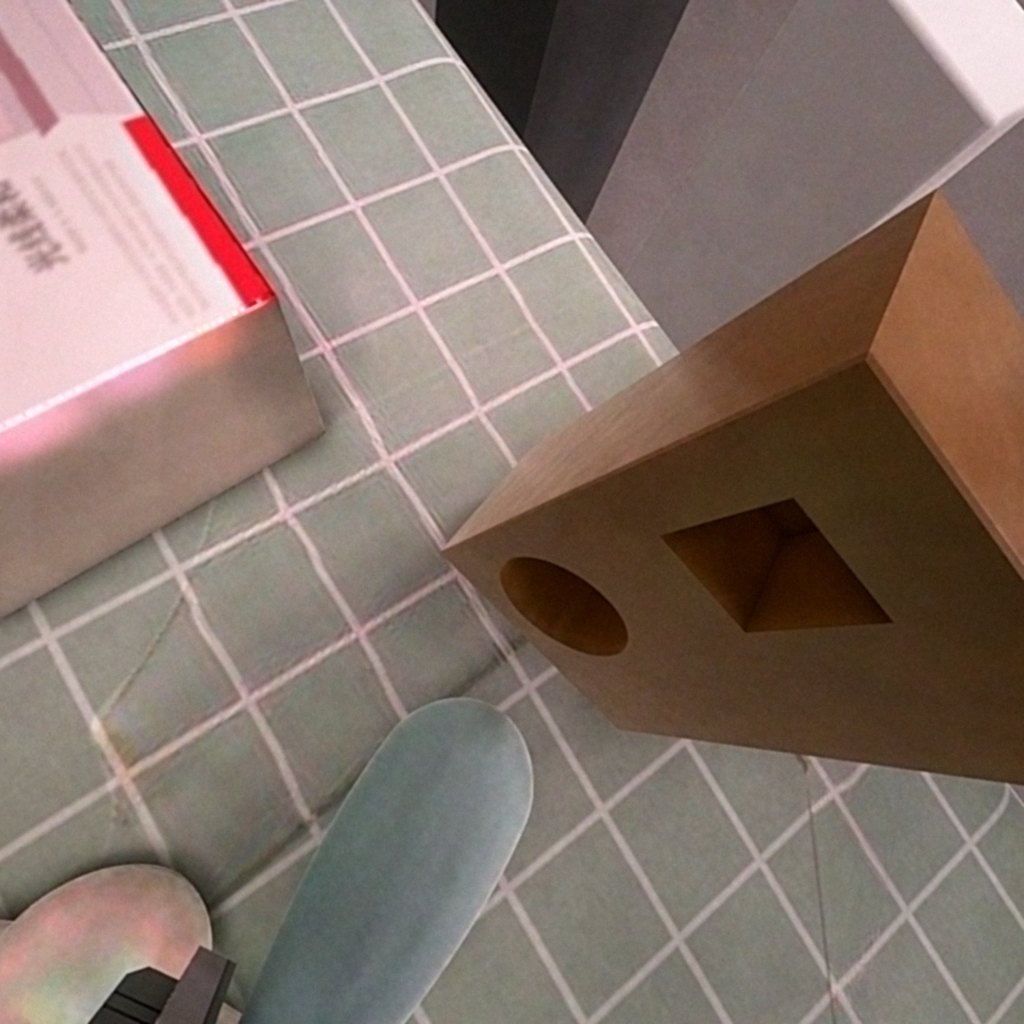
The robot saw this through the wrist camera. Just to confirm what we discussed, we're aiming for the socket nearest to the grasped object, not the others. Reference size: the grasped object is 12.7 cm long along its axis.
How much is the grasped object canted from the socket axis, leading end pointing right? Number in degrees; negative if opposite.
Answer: -3

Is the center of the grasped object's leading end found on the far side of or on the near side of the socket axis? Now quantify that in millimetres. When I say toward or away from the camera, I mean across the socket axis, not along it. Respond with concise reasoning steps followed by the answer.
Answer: Leading end at [496, 709], socket at [560, 608]
Gap along the axis ≈ 23.7 mm
Pushed straight in, it lands at [554, 621]
Its miss has a component of 13.4 px to the far side
Scale that way ≈ 1.93 px/mm
Offset = 13.4 / 1.93 = 6.9 mm
So: 6.9 mm to the far side

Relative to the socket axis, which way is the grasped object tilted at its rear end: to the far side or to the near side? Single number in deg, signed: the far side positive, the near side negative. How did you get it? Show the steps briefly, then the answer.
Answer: Leading end at [496, 709]
50 mm back along its center line: [332, 988]
If it were straight, that would be at [318, 978]
The difference has a component of 1.3 px to the far side
At about 1.52 px/mm, that's 1.3 / 1.52 = 0.9 mm
Its rear end leans asin(0.9 / 50) = 1° that way, so its leading end points to the near side
So: 1
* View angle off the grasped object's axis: 77°
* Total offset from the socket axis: 6.9 mm
